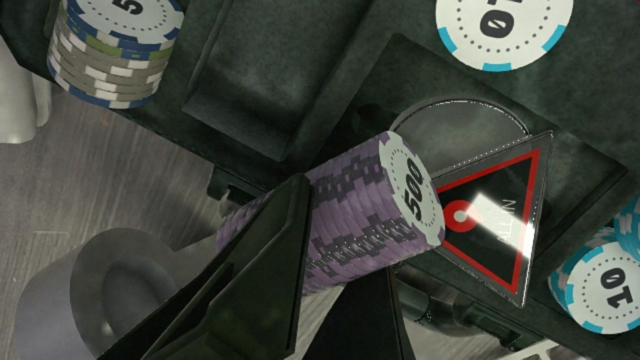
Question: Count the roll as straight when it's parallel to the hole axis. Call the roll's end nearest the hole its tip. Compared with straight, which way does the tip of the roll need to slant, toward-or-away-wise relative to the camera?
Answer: Toward the camera

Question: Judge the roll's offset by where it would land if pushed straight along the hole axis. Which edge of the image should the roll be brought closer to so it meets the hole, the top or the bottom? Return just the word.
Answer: top

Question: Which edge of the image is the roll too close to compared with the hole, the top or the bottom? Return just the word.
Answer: bottom

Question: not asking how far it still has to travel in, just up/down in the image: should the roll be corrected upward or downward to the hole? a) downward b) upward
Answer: b

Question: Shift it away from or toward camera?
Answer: Away
